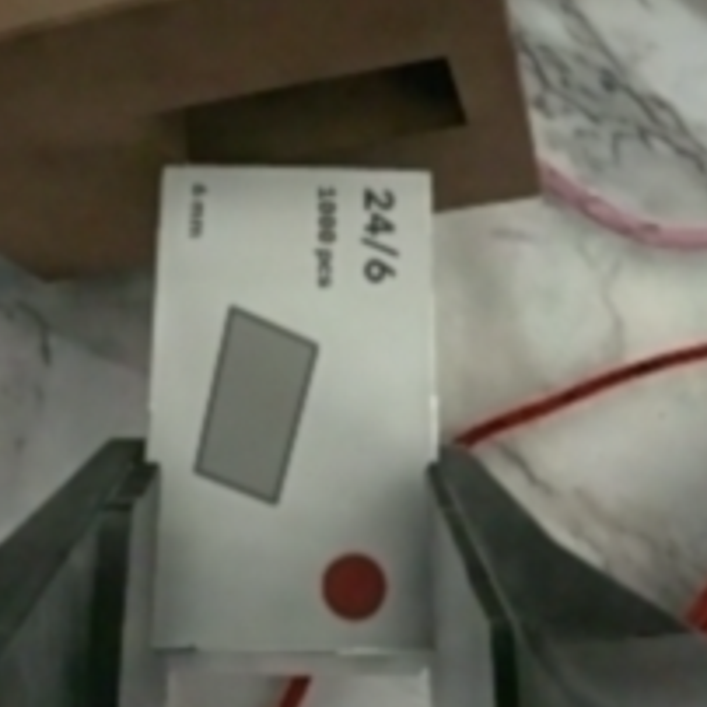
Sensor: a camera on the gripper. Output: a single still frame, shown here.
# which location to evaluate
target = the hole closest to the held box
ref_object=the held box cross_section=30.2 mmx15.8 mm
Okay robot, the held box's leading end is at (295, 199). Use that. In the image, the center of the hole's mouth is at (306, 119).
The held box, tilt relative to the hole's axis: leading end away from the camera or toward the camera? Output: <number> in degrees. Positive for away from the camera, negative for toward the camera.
9
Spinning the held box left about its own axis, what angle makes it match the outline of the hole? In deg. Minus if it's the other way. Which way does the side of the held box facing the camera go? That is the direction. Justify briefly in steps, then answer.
Across its leading end, its midline runs from (168, 197) to (423, 203)
Matched to the hole, that would run from (174, 213) to (422, 187)
So it's rolled about 15° right
=> 15
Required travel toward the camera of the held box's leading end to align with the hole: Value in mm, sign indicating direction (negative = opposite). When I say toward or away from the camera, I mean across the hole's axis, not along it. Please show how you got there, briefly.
Leading end at (295, 199), hole at (306, 119)
Gap along the axis ≈ 5.7 mm
Pushed straight in, it lands at (290, 155)
Its miss has a component of 33.5 px away from the camera
Scale that way ≈ 3.24 px/mm
Offset = 33.5 / 3.24 = 10.3 mm
=> 10.3
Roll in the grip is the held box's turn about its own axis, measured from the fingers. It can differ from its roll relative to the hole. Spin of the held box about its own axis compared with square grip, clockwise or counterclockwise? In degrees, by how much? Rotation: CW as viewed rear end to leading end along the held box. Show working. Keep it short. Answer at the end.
Across its leading end, its midline runs from (168, 197) to (423, 203)
Square in the fingers, that would run from (168, 200) to (424, 201)
So it's rolled about 2° clockwise
=> clockwise, 2 deg
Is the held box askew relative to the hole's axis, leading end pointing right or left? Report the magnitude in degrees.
right, 7 deg
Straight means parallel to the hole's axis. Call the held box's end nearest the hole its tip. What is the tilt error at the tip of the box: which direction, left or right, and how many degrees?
Right, 7°
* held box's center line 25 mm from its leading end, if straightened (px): (319, 406)
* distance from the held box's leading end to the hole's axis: 10.6 mm
